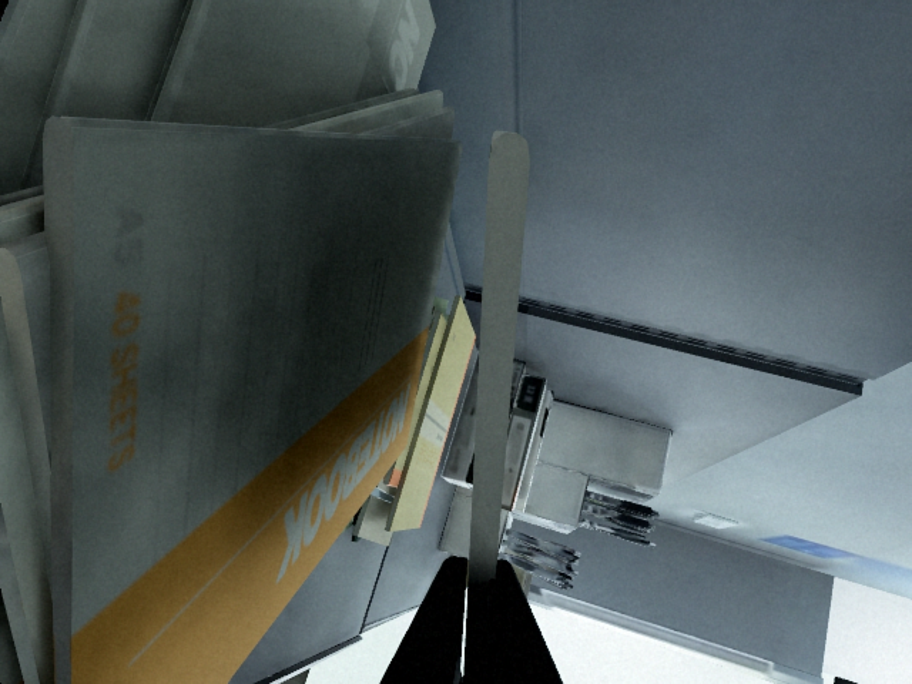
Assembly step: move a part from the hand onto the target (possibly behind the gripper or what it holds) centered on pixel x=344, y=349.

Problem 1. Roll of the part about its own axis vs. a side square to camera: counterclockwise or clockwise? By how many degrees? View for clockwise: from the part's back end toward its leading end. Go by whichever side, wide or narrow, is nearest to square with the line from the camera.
Counterclockwise, 21°

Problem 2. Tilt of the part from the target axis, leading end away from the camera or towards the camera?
Towards

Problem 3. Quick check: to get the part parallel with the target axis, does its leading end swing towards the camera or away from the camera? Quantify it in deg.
Away, 7°

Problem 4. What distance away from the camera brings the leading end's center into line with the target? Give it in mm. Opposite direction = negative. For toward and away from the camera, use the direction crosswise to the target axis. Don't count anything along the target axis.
-6

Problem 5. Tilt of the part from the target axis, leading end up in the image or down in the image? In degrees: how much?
Down, 12°
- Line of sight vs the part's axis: 90°
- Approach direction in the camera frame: [-0.95, -0.24, 0.18]
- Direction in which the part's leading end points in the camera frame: [-1.00, -0.05, 0.04]

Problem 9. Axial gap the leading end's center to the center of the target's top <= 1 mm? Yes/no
No
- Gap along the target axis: 39 mm
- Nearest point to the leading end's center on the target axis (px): (476, 385)
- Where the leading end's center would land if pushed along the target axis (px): (350, 351)
